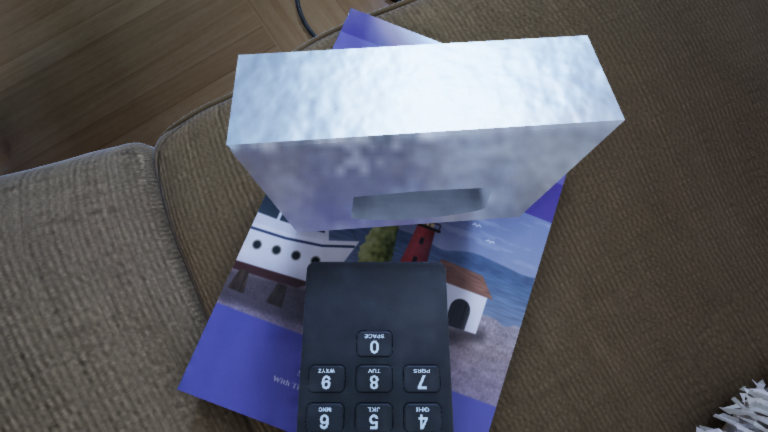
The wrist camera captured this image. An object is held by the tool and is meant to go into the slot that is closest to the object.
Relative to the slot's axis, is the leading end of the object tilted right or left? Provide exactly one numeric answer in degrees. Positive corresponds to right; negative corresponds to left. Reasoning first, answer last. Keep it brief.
Leading end at (377, 263)
30 mm back along its center line: (376, 357)
If it were straight, that would be at (383, 358)
The difference has a component of 7.8 px left
At about 3.18 px/mm, that's 7.8 / 3.18 = 2.5 mm
Its tail end leans asin(2.5 / 30) = 5° that way, so its leading end points right
Final answer: 5
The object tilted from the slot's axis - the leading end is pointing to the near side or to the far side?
Near side
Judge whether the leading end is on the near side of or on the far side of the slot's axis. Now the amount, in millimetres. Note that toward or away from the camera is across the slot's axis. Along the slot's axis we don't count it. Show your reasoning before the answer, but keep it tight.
Leading end at (377, 263), slot at (419, 206)
Gap along the axis ≈ 17.5 mm
Pushed straight in, it lands at (373, 216)
Its miss has a component of 5.5 px to the far side
Scale that way ≈ 1.07 px/mm
Offset = 5.5 / 1.07 = 5.1 mm
Final answer: Far side, 5.1 mm
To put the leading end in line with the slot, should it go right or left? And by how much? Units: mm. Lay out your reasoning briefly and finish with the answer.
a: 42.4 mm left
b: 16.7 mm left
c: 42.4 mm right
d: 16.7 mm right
Leading end at (377, 263), slot at (419, 206)
Gap along the axis ≈ 17.5 mm
Pushed straight in, it lands at (373, 216)
Its miss has a component of 46.8 px left
Scale that way ≈ 2.8 px/mm
Offset = 46.8 / 2.8 = 16.7 mm
Final answer: d
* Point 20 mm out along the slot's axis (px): (427, 262)
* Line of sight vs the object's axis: 83 degrees
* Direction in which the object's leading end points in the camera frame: [0.00, -0.96, 0.27]
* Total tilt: 7 degrees
